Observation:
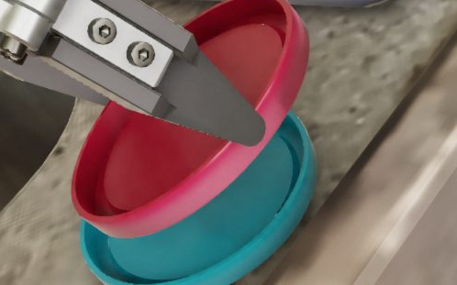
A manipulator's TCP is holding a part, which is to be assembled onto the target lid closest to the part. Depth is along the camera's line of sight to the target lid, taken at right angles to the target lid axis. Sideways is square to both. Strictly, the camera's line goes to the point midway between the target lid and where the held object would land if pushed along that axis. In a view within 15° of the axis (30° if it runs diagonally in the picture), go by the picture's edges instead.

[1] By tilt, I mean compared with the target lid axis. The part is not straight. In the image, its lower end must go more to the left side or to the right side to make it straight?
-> left
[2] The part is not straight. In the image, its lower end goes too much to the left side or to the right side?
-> right
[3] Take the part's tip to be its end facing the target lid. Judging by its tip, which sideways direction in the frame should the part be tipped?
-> Left
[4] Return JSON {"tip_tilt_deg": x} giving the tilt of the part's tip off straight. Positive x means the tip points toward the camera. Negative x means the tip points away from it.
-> {"tip_tilt_deg": 8}
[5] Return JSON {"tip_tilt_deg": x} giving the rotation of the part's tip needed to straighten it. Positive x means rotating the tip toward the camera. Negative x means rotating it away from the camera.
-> {"tip_tilt_deg": -8}
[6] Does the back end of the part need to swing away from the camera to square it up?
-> No
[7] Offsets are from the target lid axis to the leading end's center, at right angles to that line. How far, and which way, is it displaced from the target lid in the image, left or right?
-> 12.4 mm right
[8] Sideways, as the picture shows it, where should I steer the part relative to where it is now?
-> Further left
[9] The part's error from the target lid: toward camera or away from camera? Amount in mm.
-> Toward camera, 25.4 mm.
